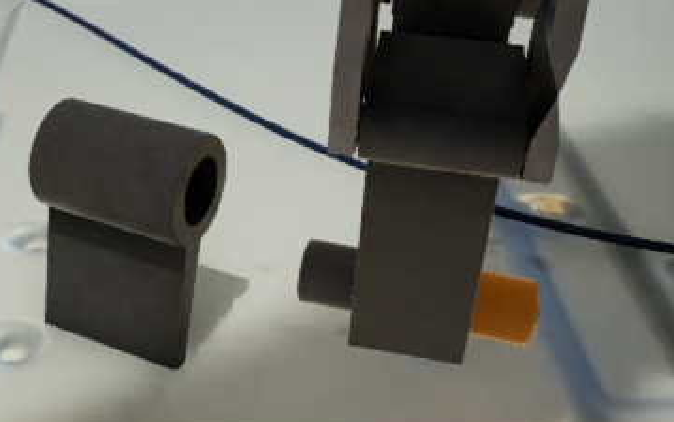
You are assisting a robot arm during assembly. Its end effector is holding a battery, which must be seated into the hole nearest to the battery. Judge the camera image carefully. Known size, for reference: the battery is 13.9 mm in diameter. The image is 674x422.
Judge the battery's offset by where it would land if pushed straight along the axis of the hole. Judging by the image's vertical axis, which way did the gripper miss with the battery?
Down

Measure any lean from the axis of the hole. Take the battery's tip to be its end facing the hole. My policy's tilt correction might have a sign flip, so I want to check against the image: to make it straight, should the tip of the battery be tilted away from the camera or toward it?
The tip should be tilted away from the camera.

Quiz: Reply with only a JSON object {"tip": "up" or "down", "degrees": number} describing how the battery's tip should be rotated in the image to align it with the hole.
{"tip": "up", "degrees": 6}

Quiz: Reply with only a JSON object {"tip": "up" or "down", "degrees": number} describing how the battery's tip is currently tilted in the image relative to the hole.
{"tip": "down", "degrees": 6}

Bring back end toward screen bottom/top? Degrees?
Toward screen bottom, 6°
